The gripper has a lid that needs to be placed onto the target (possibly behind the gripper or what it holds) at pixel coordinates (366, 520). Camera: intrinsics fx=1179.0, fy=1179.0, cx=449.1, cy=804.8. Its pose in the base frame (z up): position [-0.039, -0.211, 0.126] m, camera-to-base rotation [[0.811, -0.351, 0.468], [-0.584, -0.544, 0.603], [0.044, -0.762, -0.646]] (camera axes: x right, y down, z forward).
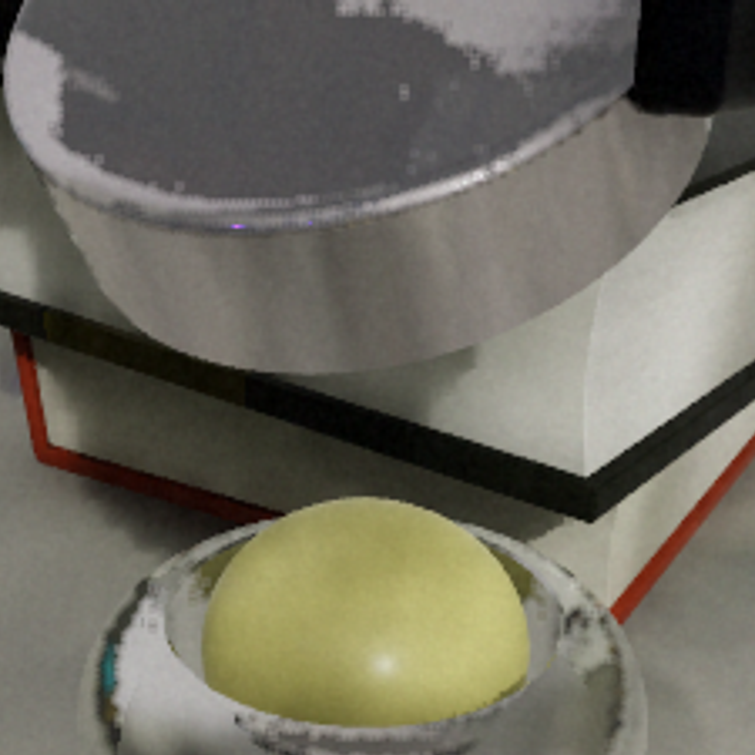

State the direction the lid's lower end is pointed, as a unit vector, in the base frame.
[0.41, 0.19, -0.89]
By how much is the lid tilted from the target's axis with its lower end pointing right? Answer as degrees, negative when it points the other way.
14
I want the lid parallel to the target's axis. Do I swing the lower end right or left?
Left
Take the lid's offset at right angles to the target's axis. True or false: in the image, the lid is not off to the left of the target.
True
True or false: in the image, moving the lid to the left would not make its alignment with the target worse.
True
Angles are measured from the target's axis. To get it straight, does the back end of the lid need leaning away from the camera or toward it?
Away from the camera
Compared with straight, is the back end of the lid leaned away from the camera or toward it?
Toward the camera
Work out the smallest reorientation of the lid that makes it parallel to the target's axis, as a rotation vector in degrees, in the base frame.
[-11, 24, 0]
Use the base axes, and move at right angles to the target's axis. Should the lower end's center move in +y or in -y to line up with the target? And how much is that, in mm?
+y, 1 mm
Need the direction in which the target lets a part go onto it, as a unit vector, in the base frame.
[0.00, 0.00, -1.00]
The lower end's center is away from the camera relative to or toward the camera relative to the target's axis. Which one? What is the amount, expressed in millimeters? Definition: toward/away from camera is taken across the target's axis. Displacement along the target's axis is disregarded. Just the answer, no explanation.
0 mm
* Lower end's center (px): (382, 130)
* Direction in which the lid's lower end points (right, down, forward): [0.18, 0.43, 0.88]
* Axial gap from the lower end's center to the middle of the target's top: 42 mm
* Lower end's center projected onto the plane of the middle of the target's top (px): (379, 521)
